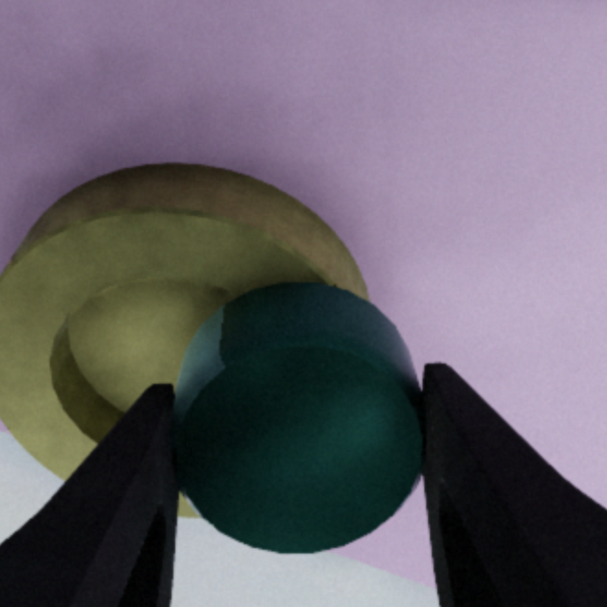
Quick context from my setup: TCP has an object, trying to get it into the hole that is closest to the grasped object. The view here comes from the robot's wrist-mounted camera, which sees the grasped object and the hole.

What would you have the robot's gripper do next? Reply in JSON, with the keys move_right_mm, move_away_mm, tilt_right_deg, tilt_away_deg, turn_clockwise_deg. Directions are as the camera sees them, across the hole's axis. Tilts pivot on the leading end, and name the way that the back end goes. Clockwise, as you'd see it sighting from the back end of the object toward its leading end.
{"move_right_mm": -17.8, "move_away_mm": 6.0, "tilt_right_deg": -3, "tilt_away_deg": 10, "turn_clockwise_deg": 0}
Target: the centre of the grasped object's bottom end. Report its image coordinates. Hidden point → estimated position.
(297, 389)
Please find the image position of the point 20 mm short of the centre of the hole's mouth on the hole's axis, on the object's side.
(146, 486)
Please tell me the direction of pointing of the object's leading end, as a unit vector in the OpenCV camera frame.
[-0.05, -0.31, 0.95]
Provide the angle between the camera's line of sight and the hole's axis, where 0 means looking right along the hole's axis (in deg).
43°
